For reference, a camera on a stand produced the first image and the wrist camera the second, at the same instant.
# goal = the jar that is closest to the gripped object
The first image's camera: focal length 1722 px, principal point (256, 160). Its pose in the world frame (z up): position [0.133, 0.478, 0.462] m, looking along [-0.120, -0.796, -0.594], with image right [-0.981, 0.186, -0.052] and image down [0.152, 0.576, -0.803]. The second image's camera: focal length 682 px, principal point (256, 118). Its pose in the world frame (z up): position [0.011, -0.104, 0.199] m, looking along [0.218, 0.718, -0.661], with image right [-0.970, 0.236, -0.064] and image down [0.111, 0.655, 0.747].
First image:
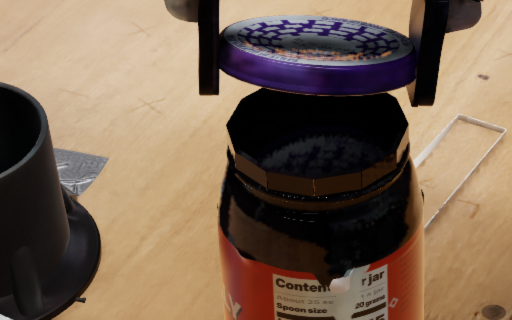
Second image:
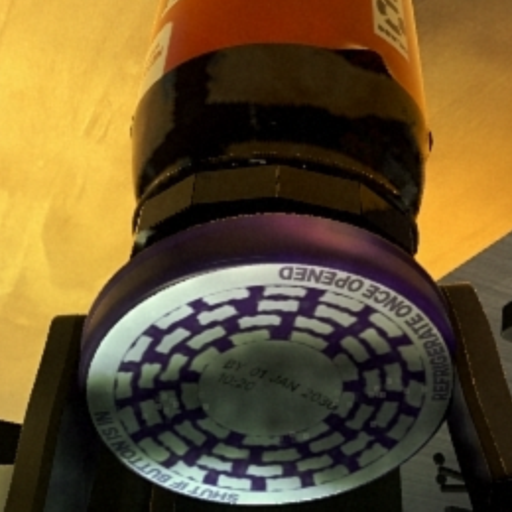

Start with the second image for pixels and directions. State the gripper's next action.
Tilt the gripped object's back end 5° to the left and 18° further from the camera, pivoting on its leading end. Move the gripped object 7 mm further from the camera. Then push it straight on.
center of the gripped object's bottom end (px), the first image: (316, 66)
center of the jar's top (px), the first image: (317, 124)
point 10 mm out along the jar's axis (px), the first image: (316, 99)
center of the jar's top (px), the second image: (272, 281)
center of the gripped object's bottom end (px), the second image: (268, 356)
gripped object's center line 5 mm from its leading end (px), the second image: (269, 379)
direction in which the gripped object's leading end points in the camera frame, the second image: [-0.03, -0.51, 0.86]
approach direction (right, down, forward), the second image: [0.06, -0.75, 0.66]
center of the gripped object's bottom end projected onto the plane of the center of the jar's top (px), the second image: (272, 265)
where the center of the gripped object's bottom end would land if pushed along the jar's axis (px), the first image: (318, 112)

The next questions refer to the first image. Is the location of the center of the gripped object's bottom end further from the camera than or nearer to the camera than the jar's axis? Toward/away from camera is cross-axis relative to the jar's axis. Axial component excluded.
further
